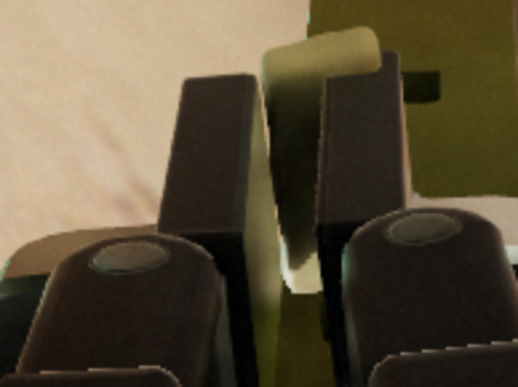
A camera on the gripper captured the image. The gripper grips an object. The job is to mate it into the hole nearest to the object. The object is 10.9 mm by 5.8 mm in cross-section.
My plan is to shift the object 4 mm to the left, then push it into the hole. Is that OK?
Not yet. That move goes the wrong way. Turn the object 9° clockwise, as seen from its back end. Shift the object 4 mm to the right. Then slide it straight in.
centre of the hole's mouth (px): (380, 322)
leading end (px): (335, 281)
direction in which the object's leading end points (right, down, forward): [-0.01, 0.81, 0.59]
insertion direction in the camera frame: [-0.02, 0.82, 0.57]
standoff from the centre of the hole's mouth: 5 mm
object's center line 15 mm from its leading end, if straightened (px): (328, 154)
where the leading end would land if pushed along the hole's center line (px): (338, 324)
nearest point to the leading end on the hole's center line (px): (378, 280)
